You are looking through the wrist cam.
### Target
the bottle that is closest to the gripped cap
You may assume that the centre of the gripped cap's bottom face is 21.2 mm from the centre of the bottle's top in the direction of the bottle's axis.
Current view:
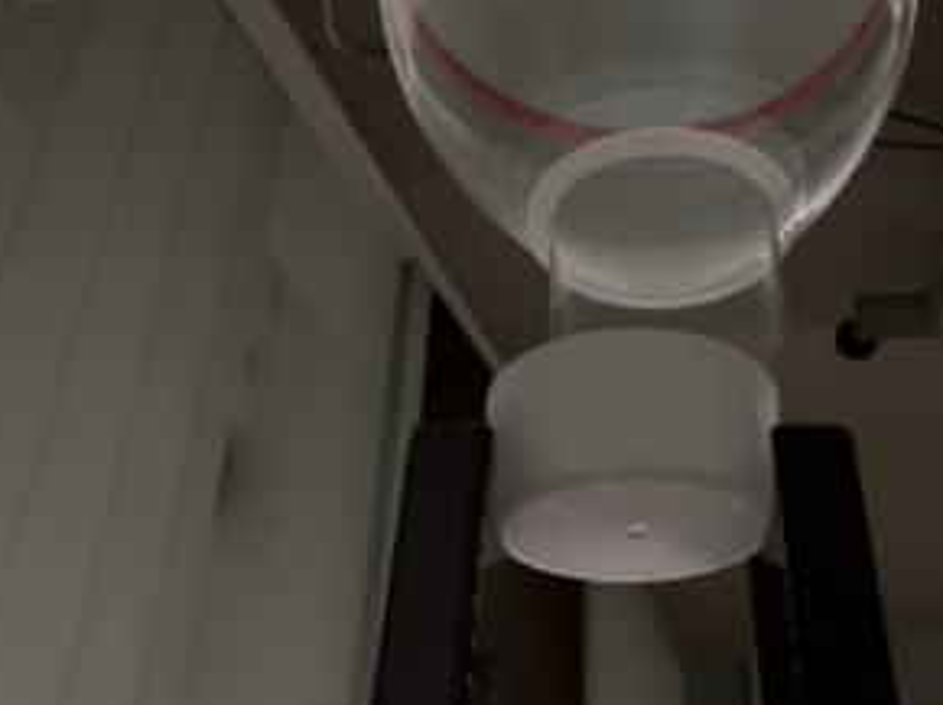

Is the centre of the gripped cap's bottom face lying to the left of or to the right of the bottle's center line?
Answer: left
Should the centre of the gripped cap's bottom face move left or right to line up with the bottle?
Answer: right
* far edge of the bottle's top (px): (664, 311)
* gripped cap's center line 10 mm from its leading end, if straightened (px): (636, 503)
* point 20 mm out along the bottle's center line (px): (671, 396)
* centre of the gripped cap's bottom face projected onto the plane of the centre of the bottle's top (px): (628, 233)
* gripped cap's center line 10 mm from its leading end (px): (635, 503)
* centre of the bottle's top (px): (662, 233)
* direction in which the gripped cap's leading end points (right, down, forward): [-0.04, -0.87, 0.50]
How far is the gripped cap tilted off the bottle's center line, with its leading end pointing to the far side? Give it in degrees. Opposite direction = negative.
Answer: -0.9
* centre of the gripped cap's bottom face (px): (633, 407)
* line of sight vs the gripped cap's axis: 61.0 degrees
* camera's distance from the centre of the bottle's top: 11.5 cm
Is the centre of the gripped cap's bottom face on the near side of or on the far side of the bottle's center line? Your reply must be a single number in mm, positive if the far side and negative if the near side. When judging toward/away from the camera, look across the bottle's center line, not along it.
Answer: -0.2
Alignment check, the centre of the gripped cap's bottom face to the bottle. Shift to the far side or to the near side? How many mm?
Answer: 0.2 mm to the far side
